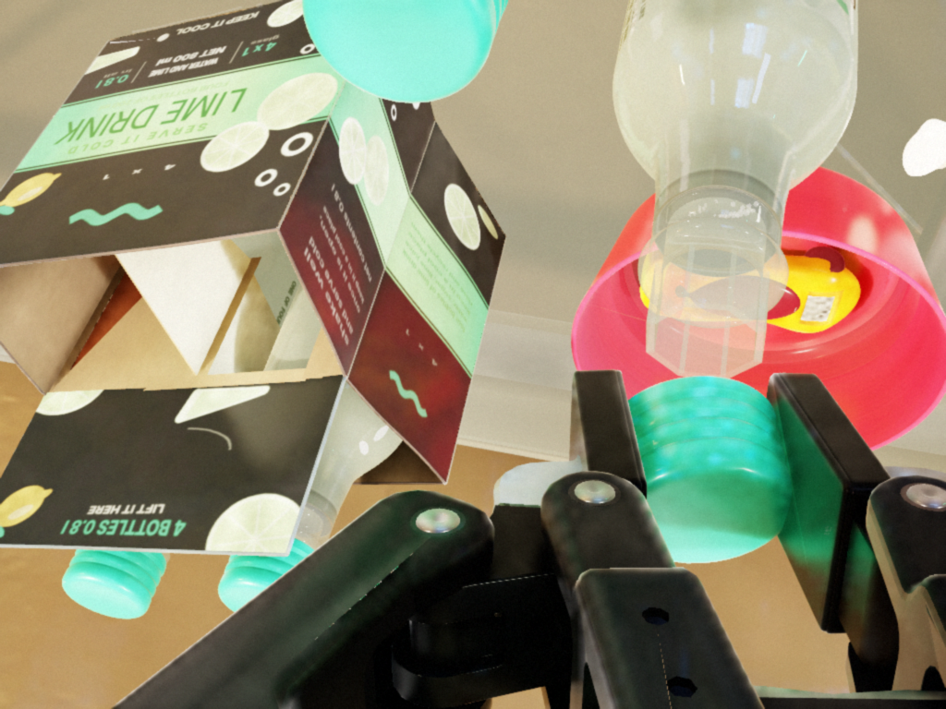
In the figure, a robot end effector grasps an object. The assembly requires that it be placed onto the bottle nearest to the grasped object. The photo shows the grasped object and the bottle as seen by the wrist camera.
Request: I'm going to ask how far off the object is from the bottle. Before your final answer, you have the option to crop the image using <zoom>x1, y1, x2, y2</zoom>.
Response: <zoom>530, 270, 890, 630</zoom>
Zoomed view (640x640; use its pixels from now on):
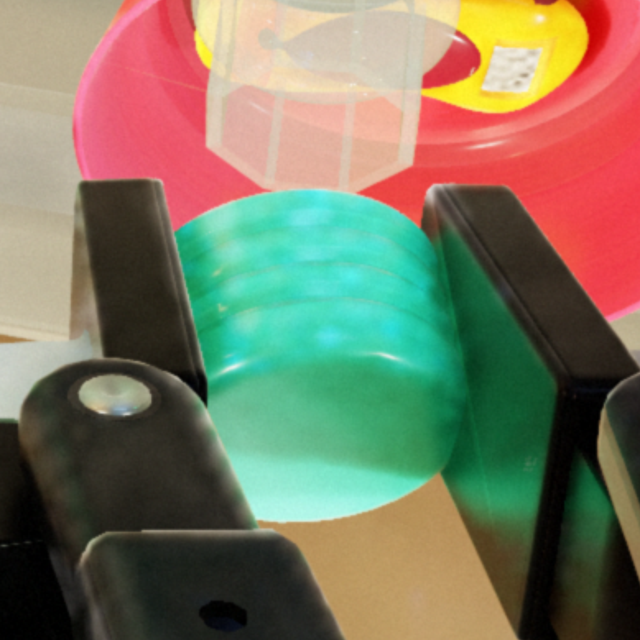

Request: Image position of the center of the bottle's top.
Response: [310, 129]

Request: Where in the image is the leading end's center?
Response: [284, 282]

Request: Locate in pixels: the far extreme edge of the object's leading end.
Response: [276, 372]

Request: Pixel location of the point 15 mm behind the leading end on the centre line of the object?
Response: [310, 425]

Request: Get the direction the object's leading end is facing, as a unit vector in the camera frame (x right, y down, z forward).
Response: [0.00, -0.73, 0.68]

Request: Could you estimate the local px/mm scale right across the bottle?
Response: 11.0

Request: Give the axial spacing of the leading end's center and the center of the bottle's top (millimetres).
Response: 19.3 mm

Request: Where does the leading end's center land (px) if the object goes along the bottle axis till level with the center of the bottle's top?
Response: [303, 115]

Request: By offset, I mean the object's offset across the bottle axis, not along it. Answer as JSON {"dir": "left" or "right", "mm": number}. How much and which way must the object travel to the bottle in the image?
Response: {"dir": "right", "mm": 0.8}

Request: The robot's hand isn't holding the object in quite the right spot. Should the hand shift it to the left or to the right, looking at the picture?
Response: It should shift it to the right.

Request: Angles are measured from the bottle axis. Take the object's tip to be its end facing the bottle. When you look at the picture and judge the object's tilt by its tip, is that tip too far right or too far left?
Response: The tip is too far left.

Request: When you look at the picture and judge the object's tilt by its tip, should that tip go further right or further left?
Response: The tip should go further right.

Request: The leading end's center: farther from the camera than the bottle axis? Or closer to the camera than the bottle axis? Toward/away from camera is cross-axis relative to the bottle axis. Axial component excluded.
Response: Closer

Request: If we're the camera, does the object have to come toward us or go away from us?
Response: away from us

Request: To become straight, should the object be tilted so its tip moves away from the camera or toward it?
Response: It should be tilted so its tip moves toward the camera.

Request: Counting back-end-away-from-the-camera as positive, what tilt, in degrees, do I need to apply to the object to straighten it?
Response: 4 degrees
